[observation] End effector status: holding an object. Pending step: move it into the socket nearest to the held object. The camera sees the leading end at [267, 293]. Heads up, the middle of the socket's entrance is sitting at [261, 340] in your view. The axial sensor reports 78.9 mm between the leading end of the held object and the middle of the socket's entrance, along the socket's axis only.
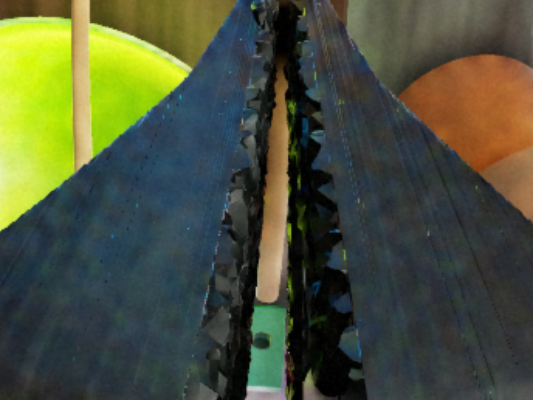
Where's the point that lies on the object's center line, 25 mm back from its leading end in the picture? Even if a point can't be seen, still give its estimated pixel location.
[270, 253]
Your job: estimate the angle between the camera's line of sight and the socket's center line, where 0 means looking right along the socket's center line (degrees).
13.0
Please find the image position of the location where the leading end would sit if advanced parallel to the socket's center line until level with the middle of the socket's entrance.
[258, 347]
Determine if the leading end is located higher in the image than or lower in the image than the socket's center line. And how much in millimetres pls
3 mm lower
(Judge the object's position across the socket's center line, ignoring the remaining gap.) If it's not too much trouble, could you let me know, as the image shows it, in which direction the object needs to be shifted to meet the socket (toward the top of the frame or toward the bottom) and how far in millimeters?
Toward the top of the frame, 3 mm
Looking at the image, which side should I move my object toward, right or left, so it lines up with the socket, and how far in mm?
Right, 1 mm
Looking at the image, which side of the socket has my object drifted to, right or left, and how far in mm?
Left, 1 mm
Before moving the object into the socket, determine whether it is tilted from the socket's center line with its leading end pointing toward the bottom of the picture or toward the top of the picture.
Down
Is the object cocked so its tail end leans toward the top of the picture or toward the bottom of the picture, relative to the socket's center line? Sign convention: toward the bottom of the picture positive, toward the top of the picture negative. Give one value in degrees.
-8.6
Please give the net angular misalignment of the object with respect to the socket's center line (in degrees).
8.6
